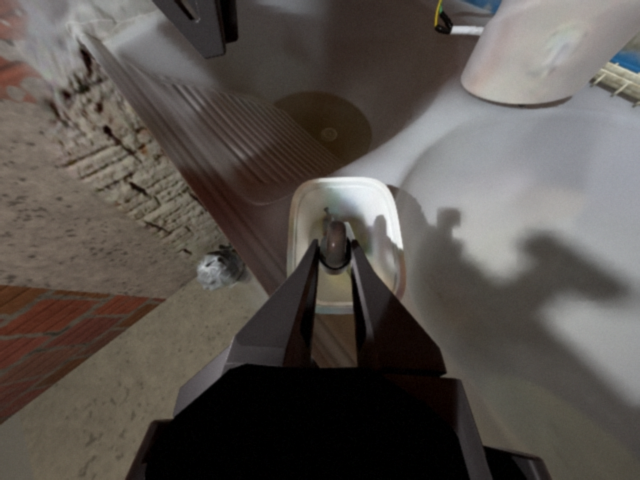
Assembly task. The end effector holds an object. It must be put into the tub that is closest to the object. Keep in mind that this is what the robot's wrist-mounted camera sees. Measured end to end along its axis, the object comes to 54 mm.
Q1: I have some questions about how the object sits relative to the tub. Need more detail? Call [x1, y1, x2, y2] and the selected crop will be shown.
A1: [160, 140, 470, 450]
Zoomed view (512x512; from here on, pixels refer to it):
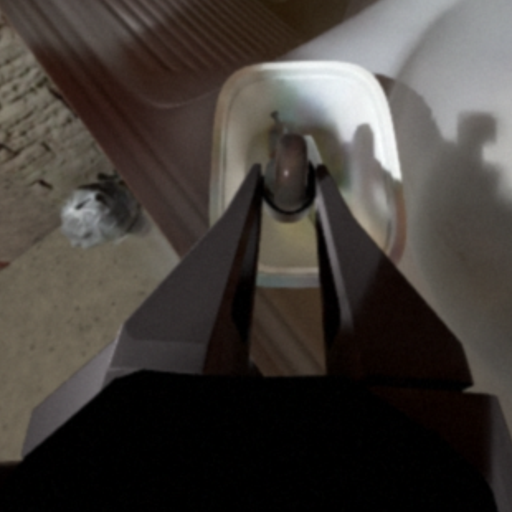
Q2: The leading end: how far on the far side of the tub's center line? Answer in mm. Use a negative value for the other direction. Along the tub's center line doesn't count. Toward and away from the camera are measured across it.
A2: -20.9
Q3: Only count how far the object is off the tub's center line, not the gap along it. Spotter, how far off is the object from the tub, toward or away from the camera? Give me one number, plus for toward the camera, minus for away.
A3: +20.9 mm
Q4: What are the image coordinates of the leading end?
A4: [287, 198]
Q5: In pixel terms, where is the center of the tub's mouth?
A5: [303, 159]
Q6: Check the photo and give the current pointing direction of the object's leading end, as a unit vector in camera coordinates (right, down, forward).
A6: [0.04, 0.33, 0.94]
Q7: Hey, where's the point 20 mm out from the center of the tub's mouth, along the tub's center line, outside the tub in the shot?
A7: [307, 142]
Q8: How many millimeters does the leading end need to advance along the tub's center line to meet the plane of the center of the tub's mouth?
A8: 2.3 mm
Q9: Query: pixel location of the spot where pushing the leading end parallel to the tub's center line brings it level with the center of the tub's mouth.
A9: [287, 199]
